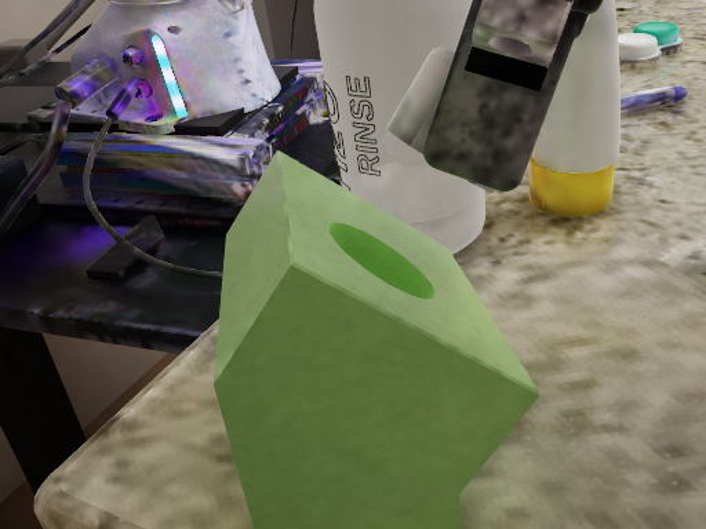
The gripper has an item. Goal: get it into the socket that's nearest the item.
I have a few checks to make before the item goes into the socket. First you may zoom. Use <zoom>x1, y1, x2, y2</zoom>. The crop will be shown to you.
<zoom>270, 100, 540, 370</zoom>
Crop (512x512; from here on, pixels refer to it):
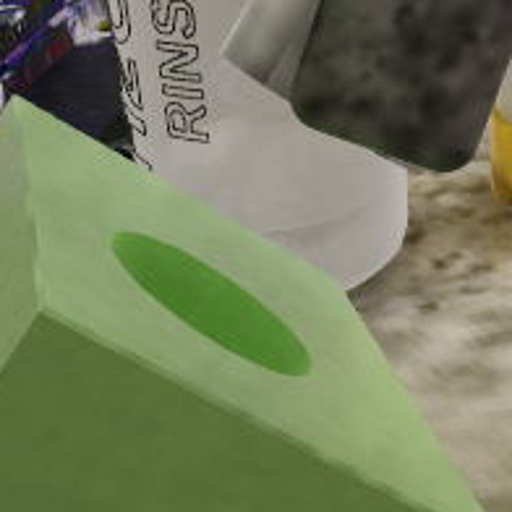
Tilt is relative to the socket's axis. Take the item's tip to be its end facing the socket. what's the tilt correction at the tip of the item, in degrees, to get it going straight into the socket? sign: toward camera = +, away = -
-2°
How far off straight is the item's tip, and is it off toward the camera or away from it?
2°, toward the camera
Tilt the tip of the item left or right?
Left
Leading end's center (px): [322, 112]
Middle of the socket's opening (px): [212, 301]
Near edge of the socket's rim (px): [194, 329]
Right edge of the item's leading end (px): [425, 175]
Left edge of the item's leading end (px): [220, 50]
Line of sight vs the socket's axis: 75°
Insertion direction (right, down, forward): [-0.54, 0.80, 0.28]
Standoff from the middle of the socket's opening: 29.3 mm
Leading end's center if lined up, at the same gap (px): [336, 120]
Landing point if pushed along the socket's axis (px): [197, 296]
